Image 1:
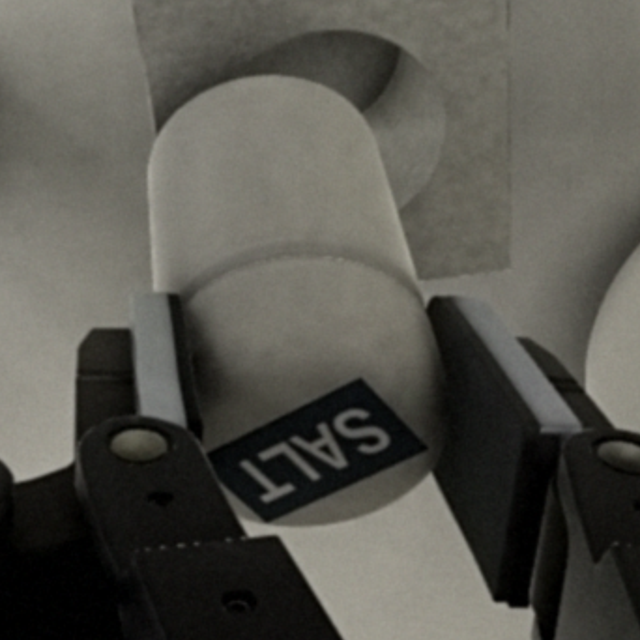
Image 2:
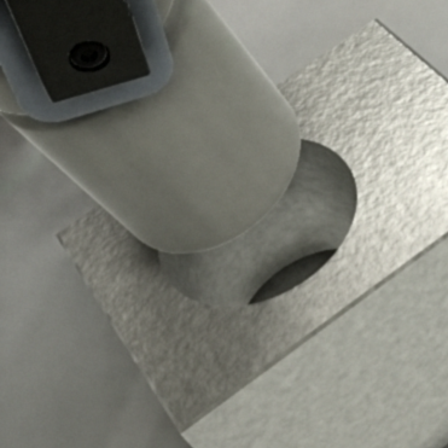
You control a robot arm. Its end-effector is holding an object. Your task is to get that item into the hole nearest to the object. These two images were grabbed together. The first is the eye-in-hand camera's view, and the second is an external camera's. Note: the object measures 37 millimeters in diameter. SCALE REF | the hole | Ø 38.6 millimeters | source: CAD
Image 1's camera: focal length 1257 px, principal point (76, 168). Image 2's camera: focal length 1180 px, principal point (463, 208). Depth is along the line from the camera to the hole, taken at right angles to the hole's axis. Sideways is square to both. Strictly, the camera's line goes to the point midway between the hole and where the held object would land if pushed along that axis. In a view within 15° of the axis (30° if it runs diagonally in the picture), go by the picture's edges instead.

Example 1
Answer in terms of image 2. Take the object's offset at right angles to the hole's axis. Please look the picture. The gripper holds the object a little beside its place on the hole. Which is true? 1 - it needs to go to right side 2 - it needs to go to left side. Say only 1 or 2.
1
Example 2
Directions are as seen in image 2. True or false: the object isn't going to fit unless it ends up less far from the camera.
True
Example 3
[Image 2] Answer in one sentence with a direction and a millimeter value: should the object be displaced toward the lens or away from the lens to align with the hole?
It should be displaced 11 mm toward the lens.
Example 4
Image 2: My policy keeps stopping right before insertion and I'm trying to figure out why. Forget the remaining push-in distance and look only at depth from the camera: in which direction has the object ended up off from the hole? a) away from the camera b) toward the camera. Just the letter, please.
a
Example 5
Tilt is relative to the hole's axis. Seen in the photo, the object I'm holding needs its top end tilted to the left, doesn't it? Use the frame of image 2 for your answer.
No
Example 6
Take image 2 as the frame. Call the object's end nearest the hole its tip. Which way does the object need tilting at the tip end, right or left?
Left
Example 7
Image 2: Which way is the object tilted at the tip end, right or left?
Right
